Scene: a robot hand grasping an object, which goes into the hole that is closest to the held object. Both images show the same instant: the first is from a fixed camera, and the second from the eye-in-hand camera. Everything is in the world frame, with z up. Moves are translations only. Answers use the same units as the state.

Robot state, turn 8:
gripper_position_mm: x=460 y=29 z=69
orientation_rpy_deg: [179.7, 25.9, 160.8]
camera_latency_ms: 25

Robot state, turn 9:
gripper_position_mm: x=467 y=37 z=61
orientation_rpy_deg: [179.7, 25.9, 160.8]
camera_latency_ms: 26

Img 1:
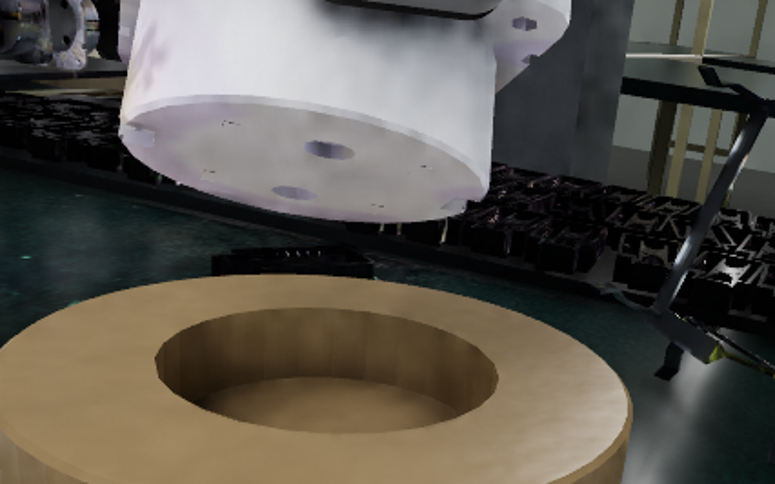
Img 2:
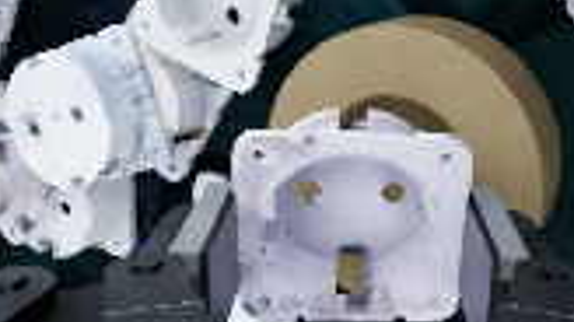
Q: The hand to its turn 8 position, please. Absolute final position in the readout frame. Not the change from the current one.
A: x=460 y=29 z=69
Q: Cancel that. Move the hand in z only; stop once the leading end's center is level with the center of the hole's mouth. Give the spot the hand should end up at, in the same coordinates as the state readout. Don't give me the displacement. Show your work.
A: Now at x=467 y=37 z=61
Move by x=0 y=0 z=-24
x: 467 + 0 = 467
y: 37 + 0 = 37
z: 61 - 24 = 37
So: x=467 y=37 z=37
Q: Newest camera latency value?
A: 26 ms
